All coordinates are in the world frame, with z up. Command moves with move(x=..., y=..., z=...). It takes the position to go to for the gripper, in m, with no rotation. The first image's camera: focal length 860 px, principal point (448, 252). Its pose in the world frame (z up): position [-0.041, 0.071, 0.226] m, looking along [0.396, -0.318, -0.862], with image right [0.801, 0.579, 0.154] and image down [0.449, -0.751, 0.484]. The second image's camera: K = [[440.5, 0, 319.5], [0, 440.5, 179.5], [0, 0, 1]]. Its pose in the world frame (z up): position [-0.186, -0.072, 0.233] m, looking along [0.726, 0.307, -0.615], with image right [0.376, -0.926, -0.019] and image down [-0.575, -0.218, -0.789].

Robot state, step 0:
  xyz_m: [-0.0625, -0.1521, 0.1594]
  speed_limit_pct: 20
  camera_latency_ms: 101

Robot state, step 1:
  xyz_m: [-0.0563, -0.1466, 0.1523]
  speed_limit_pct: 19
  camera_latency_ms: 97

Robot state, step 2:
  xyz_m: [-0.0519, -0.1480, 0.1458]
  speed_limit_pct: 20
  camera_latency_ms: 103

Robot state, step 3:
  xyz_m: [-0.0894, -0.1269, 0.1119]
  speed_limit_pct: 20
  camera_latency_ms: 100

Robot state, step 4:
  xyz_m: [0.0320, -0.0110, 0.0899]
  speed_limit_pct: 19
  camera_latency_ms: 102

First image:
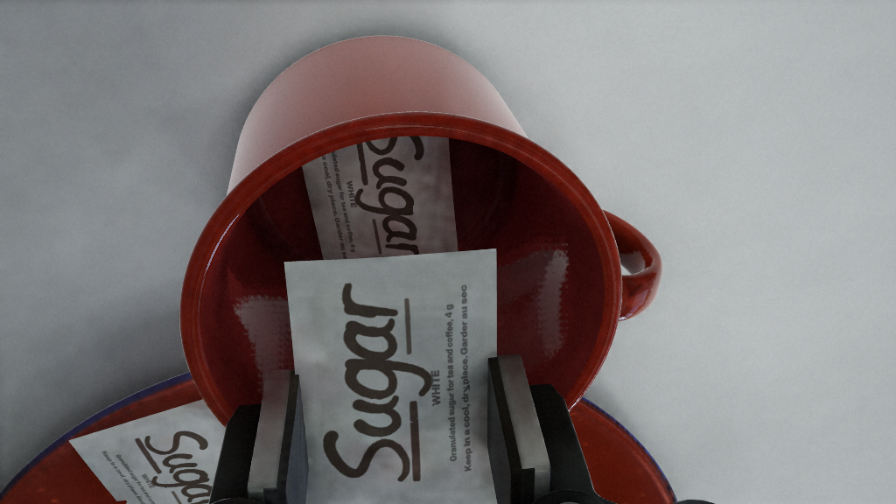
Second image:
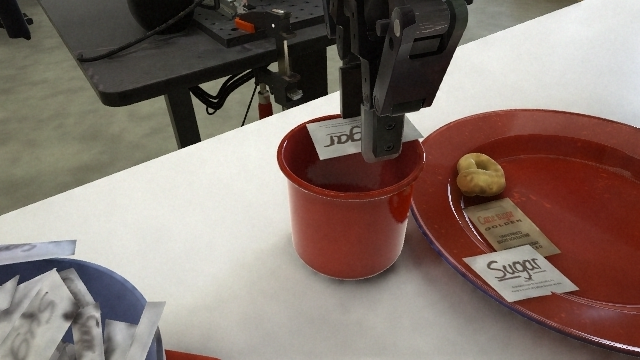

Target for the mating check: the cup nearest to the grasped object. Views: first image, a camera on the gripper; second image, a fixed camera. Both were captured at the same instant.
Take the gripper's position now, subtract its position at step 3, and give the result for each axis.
[0.1214, 0.1159, -0.0220]
